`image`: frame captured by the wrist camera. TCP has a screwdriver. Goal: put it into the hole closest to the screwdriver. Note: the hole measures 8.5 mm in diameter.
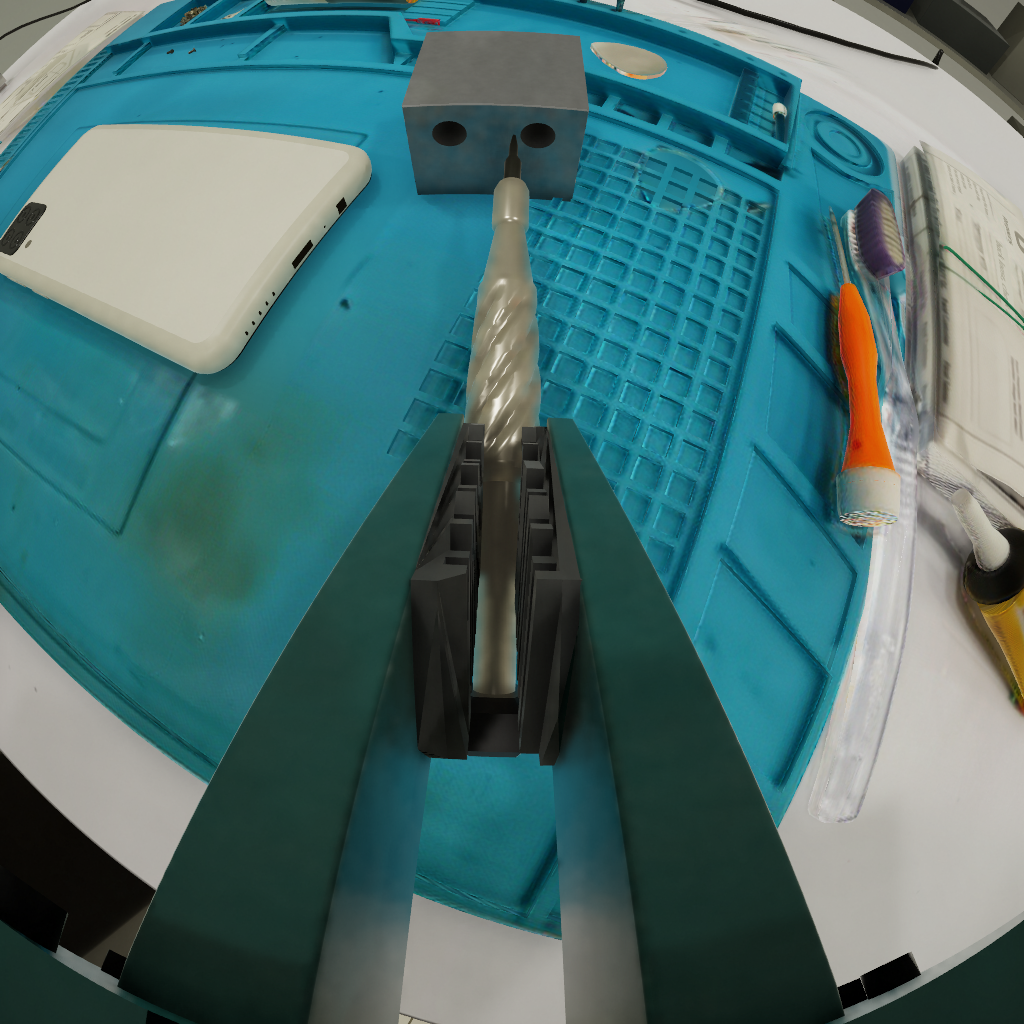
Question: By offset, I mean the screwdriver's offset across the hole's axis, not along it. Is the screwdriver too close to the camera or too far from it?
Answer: Too close
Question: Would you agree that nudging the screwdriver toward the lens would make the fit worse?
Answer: Yes
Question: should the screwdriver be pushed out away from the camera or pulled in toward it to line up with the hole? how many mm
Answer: pushed out away from the camera, 2.1 mm
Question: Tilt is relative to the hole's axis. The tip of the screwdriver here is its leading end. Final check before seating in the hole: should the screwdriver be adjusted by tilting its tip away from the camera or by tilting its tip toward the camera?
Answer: It should be adjusted by tilting its tip 3° away from the camera.
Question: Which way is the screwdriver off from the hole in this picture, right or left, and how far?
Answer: Left, 5.6 mm
